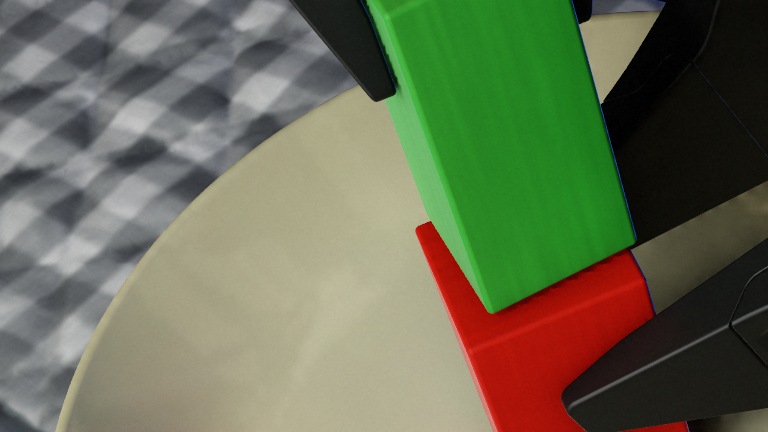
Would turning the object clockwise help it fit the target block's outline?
Yes.

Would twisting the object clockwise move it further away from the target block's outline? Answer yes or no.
No

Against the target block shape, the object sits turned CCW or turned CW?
CCW

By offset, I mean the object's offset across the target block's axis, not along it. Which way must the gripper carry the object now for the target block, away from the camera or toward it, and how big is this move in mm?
Toward the camera, 3.5 mm.

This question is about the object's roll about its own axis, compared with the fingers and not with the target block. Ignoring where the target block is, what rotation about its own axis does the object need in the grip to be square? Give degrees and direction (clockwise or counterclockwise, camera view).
7° clockwise

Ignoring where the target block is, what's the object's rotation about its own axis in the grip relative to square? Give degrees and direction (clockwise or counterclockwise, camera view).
7° counterclockwise

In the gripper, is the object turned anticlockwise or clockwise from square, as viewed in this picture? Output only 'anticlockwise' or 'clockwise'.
anticlockwise

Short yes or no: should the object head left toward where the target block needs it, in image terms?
Yes

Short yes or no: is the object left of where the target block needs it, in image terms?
No

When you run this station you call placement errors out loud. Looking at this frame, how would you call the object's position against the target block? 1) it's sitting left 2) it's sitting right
2
